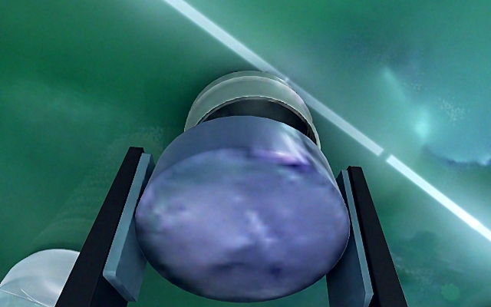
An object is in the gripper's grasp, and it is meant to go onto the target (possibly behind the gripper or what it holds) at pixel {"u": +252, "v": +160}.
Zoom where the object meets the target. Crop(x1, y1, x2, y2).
crop(100, 27, 380, 307)
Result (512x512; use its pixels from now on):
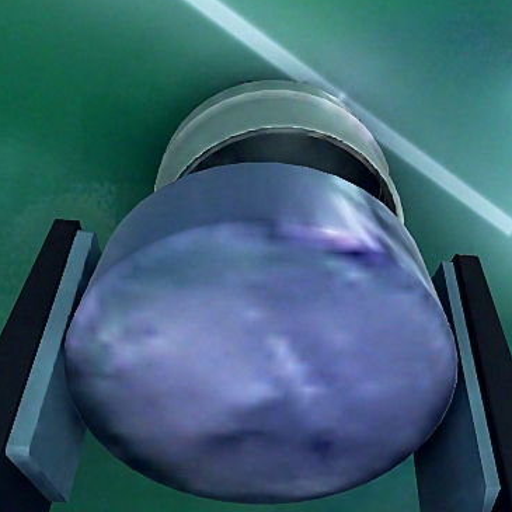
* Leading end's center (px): (261, 311)
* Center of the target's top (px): (279, 244)
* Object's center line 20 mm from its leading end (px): (260, 395)
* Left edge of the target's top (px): (152, 258)
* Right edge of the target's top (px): (405, 230)
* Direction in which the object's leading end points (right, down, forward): [0.01, -0.54, 0.84]
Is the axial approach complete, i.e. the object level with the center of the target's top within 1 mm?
No
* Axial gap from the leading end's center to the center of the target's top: 25.4 mm
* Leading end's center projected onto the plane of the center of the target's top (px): (257, 246)
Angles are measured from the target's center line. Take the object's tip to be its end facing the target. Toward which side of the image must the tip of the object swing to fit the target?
Left
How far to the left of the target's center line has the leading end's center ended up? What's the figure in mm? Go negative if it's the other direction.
5.1
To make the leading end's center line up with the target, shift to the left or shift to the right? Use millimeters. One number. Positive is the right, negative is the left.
5.1
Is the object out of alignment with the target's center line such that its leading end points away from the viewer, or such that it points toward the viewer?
Toward
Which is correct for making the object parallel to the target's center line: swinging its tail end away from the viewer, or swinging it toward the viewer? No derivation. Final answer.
Toward
